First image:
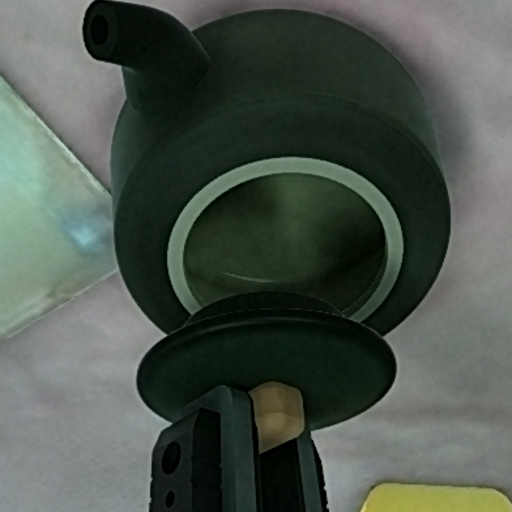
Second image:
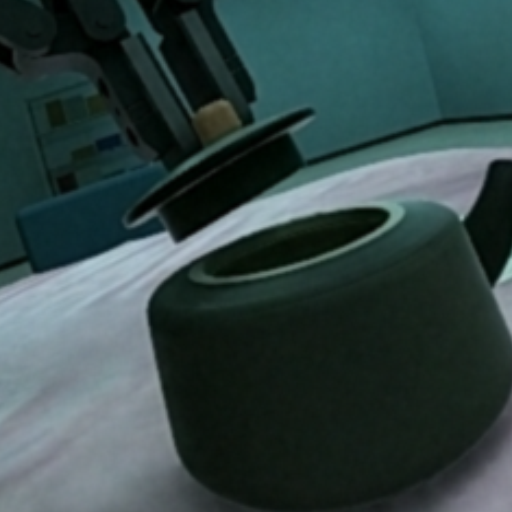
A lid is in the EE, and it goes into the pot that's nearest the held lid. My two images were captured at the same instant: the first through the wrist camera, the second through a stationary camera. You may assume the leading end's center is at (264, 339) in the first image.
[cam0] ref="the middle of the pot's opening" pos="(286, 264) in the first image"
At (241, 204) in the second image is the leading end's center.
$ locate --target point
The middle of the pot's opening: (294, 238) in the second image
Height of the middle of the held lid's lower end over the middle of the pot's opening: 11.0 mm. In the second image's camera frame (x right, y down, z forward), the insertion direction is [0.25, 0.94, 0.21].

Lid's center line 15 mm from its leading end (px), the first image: (268, 395)
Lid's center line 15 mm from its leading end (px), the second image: (213, 156)
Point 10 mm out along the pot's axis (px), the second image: (283, 201)
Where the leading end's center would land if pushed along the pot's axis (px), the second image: (253, 242)
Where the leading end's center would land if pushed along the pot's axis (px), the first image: (262, 310)
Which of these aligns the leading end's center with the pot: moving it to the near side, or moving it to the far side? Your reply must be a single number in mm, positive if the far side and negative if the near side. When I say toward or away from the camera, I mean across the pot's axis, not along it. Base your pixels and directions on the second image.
-11.3
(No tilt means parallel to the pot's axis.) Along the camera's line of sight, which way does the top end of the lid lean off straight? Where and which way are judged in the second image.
Away from the camera
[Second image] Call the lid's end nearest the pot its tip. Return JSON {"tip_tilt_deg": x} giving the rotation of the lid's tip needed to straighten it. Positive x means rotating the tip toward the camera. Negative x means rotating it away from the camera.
{"tip_tilt_deg": -6}
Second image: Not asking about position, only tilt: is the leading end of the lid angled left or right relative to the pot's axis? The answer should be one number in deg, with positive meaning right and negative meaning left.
14
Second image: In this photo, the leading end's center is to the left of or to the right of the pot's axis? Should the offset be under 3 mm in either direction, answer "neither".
Left
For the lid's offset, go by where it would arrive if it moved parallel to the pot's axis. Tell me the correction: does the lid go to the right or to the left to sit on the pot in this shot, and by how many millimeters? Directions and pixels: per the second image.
To the right, 10.9 millimeters
